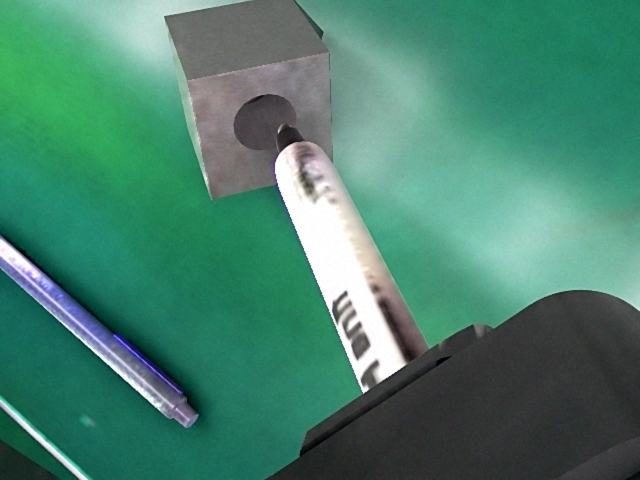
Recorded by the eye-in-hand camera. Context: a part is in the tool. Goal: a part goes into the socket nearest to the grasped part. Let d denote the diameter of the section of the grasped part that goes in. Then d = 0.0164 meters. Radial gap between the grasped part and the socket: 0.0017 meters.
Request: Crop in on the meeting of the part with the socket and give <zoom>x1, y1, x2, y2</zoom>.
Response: <zoom>190, 70, 410, 290</zoom>
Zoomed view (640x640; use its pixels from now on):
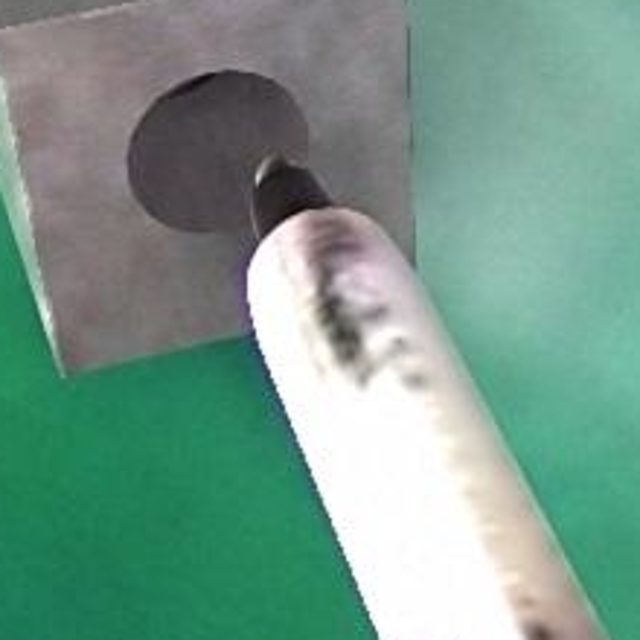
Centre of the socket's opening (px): [219, 154]
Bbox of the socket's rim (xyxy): [126, 70, 309, 234]
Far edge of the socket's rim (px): [253, 222]
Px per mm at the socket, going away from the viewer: 7.9
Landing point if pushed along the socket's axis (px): [264, 152]
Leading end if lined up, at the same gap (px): [225, 167]
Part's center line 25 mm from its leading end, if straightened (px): [343, 307]
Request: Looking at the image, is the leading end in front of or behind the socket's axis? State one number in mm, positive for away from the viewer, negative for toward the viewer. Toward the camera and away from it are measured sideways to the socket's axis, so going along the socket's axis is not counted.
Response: 2
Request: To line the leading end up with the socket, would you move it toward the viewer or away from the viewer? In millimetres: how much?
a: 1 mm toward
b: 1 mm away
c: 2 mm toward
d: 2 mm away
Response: c
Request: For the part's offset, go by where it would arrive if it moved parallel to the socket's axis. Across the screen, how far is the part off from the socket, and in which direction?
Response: 4 mm to the right
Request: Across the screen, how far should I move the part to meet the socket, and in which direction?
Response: 4 mm to the left
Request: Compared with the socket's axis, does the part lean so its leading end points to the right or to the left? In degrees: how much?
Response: 1 degree right
